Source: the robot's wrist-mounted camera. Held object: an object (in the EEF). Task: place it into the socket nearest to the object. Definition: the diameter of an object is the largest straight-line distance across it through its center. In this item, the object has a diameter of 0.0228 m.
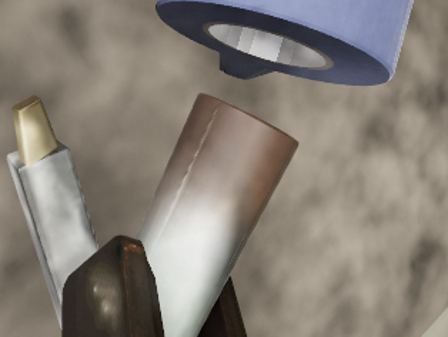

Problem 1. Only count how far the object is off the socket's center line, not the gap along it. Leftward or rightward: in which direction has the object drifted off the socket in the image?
Rightward

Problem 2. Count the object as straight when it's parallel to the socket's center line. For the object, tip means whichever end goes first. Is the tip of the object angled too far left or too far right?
Too far right

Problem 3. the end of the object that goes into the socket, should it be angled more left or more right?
left

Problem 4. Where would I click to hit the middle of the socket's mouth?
(265, 47)

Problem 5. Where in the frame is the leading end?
(248, 116)

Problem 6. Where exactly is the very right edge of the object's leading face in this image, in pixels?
(300, 143)

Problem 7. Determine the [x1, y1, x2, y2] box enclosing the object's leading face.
[199, 91, 300, 143]

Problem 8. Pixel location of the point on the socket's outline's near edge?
(269, 32)

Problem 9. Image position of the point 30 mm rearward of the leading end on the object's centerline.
(182, 250)

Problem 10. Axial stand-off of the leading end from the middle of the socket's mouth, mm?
15.5 mm

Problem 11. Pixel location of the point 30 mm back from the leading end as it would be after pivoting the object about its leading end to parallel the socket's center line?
(203, 261)

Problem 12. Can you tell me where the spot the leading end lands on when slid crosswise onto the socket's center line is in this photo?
(243, 115)

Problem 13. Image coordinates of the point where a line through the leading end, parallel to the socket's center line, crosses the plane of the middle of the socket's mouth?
(269, 46)

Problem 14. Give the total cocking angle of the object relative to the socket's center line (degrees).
8.6 degrees
